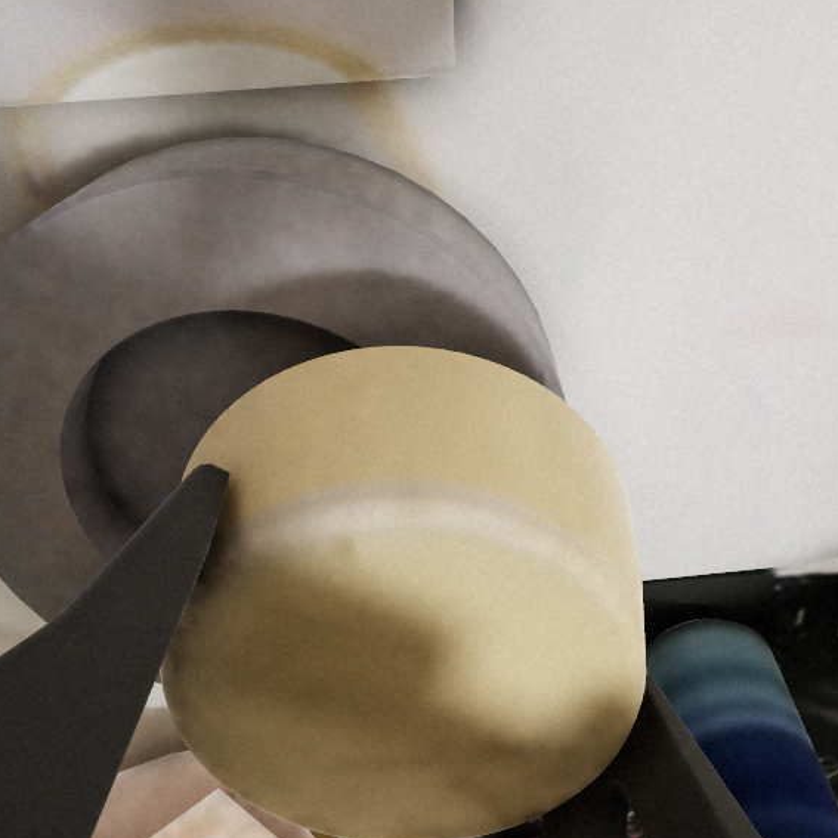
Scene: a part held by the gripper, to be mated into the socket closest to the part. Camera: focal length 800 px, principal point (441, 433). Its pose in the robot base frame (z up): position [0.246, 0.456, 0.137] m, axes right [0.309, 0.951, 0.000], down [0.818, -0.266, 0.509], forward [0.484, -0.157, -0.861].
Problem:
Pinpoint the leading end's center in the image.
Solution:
(406, 549)
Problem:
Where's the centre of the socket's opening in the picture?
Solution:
(259, 492)
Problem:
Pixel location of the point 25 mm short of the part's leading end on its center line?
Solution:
(403, 685)
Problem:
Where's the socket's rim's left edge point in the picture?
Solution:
(58, 454)
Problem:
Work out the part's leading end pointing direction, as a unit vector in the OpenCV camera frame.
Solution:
[-0.02, -0.51, 0.86]
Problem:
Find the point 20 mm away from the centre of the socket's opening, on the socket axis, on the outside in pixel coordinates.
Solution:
(234, 568)
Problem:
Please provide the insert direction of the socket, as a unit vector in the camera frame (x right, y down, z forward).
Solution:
[0.00, -0.51, 0.86]
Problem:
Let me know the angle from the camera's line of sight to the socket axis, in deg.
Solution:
37°
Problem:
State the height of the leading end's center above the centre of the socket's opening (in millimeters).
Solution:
23 mm
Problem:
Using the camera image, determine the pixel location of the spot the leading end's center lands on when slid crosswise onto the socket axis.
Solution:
(229, 582)
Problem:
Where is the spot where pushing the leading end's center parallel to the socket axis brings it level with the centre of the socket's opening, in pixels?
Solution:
(411, 463)
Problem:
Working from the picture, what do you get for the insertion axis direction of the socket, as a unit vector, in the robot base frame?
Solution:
[0.00, 0.00, -1.00]
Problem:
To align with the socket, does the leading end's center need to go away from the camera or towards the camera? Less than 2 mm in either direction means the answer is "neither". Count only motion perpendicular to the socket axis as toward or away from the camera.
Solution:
Away
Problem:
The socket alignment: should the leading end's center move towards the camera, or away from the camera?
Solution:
Away
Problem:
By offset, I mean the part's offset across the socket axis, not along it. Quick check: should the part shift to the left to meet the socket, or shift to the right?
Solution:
It should shift to the left.
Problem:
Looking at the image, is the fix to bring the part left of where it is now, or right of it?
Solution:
The fix is to bring it left.
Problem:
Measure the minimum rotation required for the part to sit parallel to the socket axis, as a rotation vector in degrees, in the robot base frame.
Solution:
[1, -1, 0]
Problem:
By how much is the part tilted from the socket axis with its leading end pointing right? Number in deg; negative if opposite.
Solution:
-1
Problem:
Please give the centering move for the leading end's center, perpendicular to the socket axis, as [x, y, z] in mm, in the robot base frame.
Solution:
[-2.4, -27.0, 0.0]
